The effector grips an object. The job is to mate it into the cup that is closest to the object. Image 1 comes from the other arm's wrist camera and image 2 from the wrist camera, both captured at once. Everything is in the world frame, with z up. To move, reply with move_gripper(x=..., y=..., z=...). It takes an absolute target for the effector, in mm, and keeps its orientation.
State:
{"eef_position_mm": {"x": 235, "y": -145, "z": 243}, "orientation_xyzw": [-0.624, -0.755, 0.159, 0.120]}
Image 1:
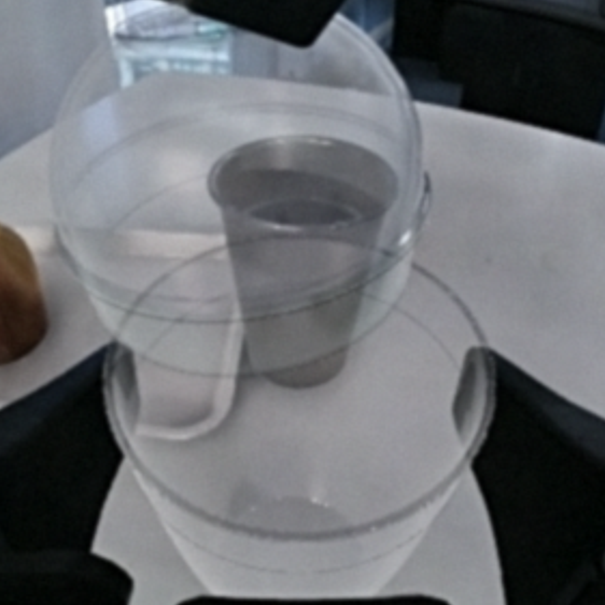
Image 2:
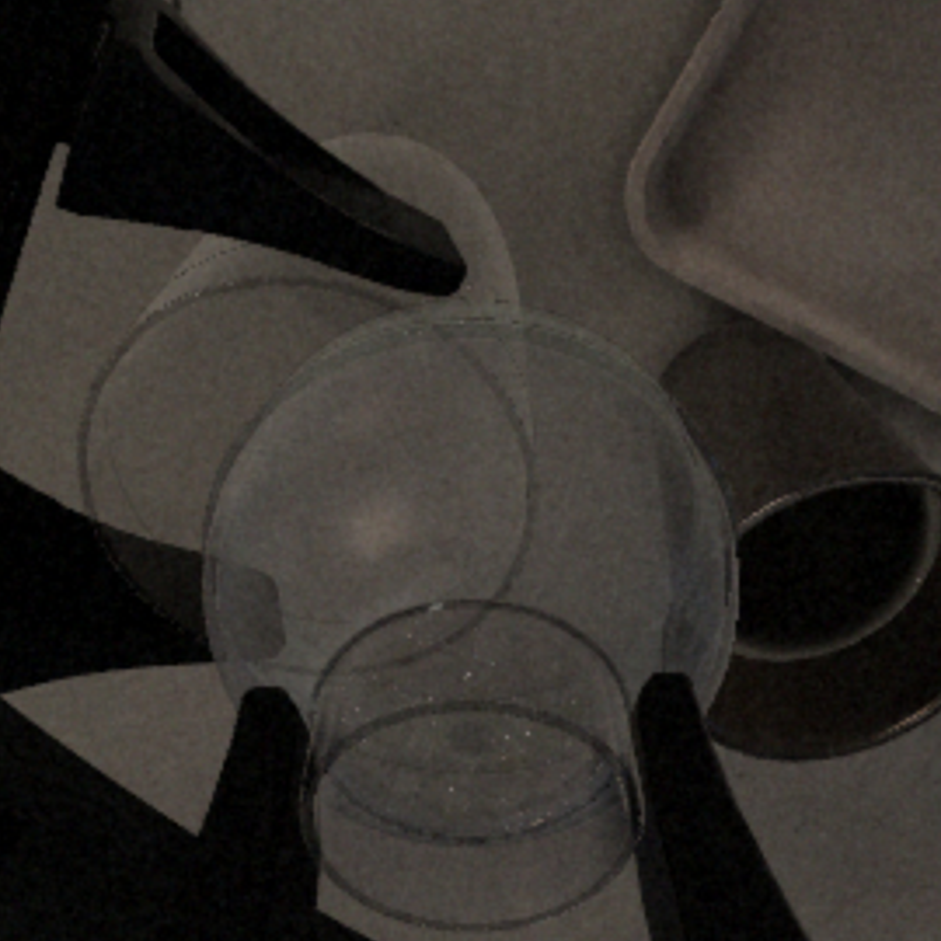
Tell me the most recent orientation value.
[-0.624, -0.755, 0.159, 0.120]
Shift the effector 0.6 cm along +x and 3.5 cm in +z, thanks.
move_gripper(x=241, y=-145, z=278)
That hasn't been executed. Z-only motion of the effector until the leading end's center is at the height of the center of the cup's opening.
move_gripper(x=235, y=-145, z=236)
